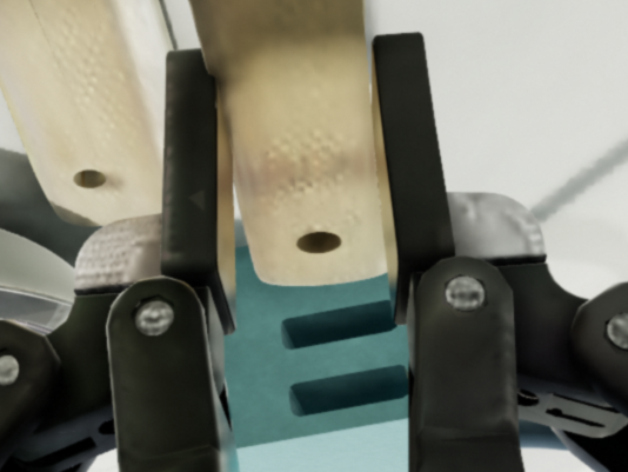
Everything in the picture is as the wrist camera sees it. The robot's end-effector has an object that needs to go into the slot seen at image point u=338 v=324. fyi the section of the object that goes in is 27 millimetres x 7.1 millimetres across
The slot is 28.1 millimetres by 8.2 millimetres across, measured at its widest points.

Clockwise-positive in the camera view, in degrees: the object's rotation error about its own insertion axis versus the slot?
4°

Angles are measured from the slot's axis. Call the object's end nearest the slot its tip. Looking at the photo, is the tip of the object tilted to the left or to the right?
To the left.

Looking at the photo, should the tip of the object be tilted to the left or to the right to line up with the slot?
To the right.

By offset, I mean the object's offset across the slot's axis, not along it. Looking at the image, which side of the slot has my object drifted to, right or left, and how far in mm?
Right, 2 mm

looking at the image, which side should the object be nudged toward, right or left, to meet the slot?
left

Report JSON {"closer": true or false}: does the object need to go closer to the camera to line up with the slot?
{"closer": false}

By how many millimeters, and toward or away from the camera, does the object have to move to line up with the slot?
9 mm away from the camera.
